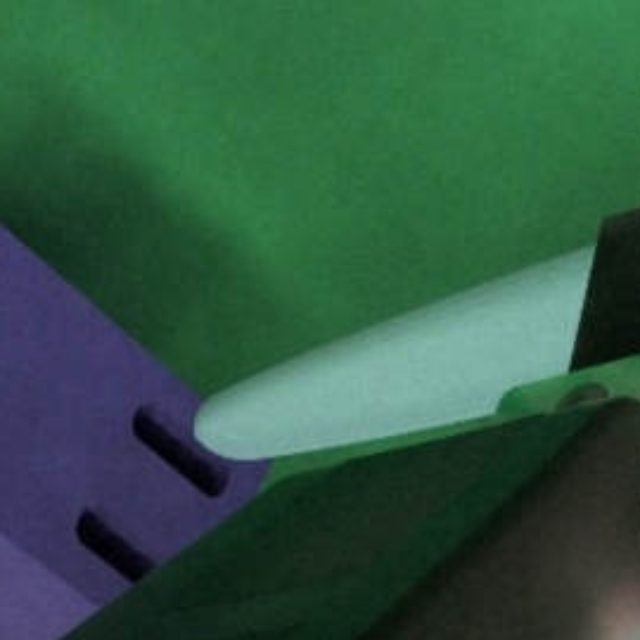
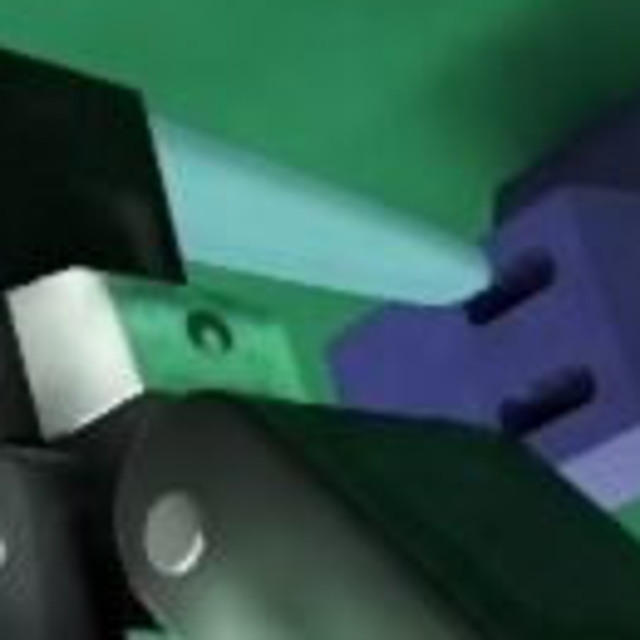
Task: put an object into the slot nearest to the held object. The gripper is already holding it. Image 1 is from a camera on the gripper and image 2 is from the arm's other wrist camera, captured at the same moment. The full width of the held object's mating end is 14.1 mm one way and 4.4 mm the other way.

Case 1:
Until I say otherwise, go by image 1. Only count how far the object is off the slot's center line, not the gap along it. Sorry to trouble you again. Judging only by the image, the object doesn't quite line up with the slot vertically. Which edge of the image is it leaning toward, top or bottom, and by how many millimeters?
Top, 1 mm
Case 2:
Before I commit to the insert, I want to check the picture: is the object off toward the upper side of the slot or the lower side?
It's off toward the upper side in the picture.
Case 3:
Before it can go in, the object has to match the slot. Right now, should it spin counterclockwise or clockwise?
clockwise
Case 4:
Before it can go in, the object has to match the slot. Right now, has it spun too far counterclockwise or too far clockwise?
counterclockwise
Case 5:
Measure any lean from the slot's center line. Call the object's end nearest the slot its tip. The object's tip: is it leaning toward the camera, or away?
toward
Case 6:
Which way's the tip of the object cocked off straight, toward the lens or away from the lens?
Toward
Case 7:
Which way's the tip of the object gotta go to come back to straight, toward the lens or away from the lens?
Away
